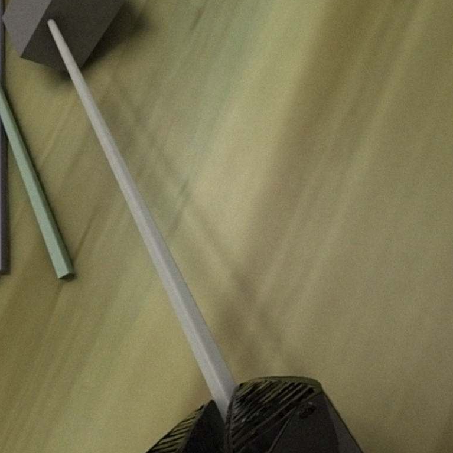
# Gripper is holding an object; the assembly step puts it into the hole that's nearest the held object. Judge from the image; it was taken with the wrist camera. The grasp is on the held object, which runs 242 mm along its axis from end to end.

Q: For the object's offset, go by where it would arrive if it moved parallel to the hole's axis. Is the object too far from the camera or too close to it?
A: Too close to the camera, by 3.2 mm.

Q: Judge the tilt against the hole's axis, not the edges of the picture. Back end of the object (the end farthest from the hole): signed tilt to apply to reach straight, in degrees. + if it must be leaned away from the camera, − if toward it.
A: 10°
